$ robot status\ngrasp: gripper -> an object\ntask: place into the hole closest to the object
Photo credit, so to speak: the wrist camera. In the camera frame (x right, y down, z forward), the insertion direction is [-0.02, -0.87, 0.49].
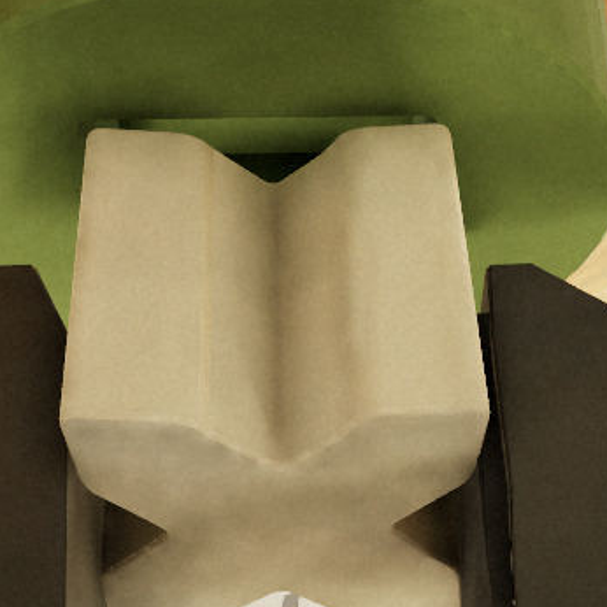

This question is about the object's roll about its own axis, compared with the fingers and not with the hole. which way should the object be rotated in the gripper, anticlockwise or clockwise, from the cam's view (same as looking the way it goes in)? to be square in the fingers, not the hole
anticlockwise
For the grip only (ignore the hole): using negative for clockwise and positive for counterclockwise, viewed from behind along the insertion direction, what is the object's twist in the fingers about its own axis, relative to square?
-2°
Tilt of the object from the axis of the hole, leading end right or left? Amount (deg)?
left, 1°
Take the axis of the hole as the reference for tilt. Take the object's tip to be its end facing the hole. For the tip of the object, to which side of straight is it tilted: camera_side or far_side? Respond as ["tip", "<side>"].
["tip", "far_side"]
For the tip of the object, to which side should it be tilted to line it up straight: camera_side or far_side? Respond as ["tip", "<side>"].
["tip", "camera_side"]
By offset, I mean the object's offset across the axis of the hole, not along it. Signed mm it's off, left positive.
-1 mm
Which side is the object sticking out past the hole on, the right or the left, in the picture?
right
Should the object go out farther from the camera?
Yes
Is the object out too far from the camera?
No
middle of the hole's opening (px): (263, 215)
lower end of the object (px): (273, 249)
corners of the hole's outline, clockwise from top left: (75, 120), (442, 115), (418, 293), (115, 298)
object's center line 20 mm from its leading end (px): (278, 473)
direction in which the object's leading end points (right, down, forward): [-0.03, -0.75, 0.66]
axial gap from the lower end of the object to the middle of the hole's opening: 5 mm
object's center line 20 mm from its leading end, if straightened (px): (275, 505)
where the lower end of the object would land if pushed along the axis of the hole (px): (272, 188)
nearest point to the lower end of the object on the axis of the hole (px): (264, 274)
